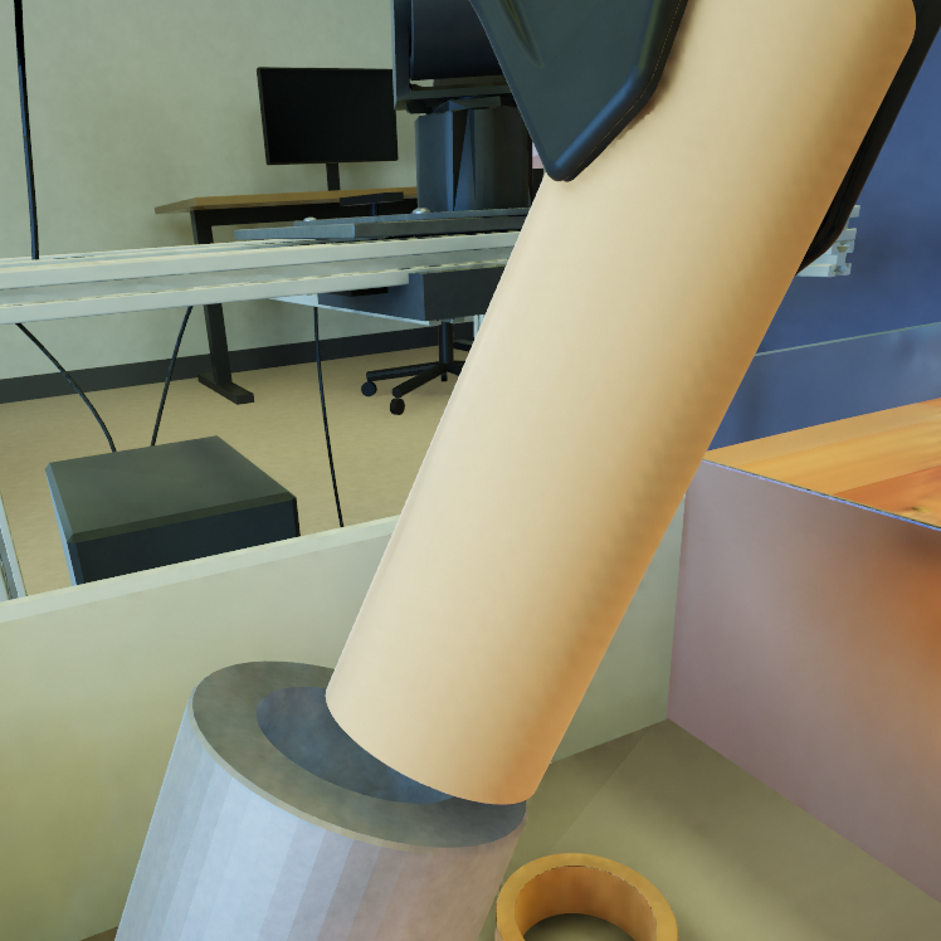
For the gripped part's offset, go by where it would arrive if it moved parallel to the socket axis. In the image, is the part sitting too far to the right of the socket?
Yes
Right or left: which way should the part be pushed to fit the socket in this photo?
It should be pushed to the left.
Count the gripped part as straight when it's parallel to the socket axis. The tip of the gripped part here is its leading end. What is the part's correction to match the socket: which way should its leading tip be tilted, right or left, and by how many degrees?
Right, 3.9 degrees
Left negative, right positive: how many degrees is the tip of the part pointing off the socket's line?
-3.9°
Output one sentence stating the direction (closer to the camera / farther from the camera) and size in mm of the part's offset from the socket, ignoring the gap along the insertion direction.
The part is 5.3 mm closer to the camera.
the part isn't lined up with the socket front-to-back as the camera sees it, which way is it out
forward, toward the camera
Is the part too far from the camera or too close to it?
Too close to the camera, by 5.3 mm.
